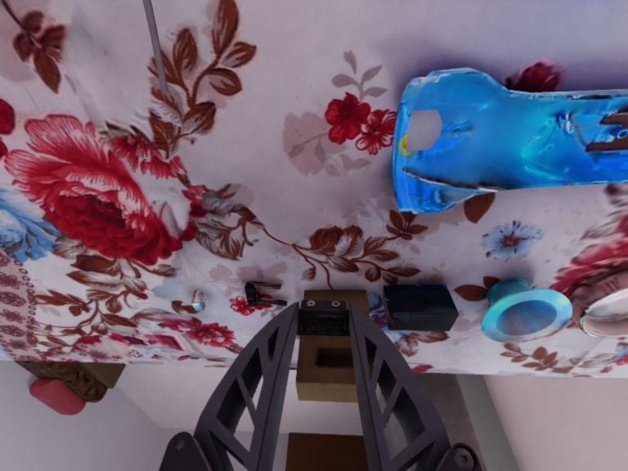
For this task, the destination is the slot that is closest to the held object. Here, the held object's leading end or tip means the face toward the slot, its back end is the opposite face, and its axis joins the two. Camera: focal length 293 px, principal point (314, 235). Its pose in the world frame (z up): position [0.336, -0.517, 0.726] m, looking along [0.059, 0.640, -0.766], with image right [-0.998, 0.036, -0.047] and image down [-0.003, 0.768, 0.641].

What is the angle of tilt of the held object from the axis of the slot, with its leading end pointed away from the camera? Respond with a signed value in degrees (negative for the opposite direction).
-15
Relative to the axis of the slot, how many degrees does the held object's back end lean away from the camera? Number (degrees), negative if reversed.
15
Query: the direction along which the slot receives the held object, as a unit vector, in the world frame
[0.00, 1.00, 0.00]
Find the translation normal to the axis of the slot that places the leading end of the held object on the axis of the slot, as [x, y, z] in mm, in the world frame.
[-7.2, 0.0, -4.5]
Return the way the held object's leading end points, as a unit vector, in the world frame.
[0.00, 0.97, 0.26]
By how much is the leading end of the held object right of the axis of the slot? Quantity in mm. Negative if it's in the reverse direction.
-7.2
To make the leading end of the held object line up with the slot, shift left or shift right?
right
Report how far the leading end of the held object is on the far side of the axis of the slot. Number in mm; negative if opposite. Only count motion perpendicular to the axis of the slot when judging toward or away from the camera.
-4.5
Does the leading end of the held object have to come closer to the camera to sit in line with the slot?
no
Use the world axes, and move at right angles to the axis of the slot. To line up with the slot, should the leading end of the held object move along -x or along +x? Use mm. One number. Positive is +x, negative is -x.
-7.2
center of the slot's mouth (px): (336, 357)
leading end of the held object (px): (323, 329)
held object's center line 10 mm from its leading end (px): (323, 313)
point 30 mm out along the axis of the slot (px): (337, 328)
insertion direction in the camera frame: [0.04, 0.77, 0.64]
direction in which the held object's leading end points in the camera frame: [0.02, 0.91, 0.42]
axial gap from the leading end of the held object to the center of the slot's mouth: 36.4 mm
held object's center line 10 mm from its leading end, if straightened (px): (323, 317)
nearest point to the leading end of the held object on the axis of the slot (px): (337, 321)
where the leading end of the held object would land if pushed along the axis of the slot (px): (324, 364)
